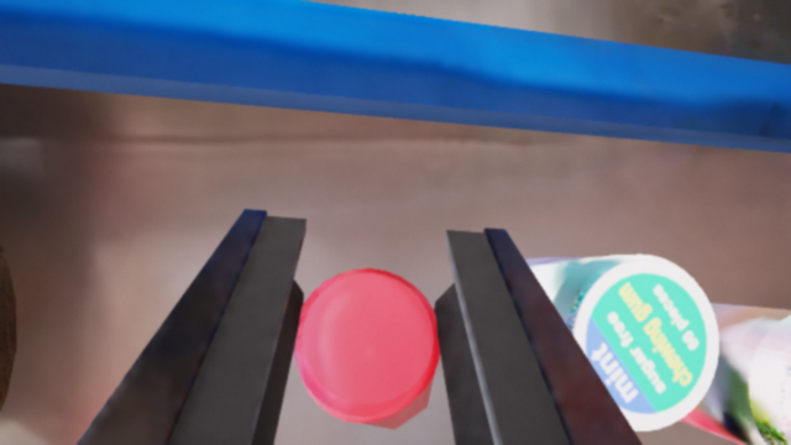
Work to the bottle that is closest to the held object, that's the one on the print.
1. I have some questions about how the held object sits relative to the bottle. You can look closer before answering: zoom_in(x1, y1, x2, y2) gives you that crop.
zoom_in(220, 185, 480, 445)
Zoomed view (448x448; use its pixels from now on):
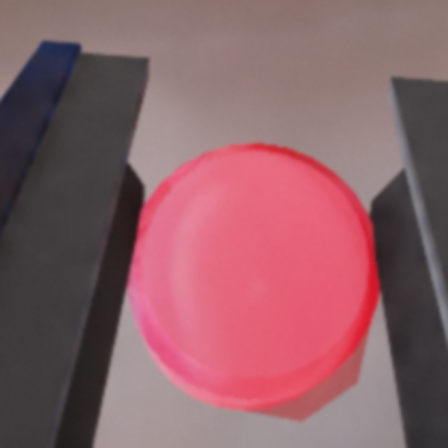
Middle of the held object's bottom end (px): (248, 291)
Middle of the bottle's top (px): (289, 333)
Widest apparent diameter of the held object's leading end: 228 px
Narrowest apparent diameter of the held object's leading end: 224 px
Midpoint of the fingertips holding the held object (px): (263, 144)
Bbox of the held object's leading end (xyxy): [134, 182, 359, 410]
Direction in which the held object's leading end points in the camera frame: [-0.10, 0.40, 0.91]
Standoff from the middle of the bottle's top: 6.0 mm
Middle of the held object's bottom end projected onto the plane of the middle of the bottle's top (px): (240, 284)

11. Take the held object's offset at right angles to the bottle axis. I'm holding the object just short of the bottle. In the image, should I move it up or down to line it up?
down

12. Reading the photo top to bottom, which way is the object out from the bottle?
Toward the top

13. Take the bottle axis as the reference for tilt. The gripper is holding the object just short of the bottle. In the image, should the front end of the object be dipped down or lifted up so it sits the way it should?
up

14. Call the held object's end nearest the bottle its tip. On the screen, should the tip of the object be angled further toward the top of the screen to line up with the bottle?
Yes
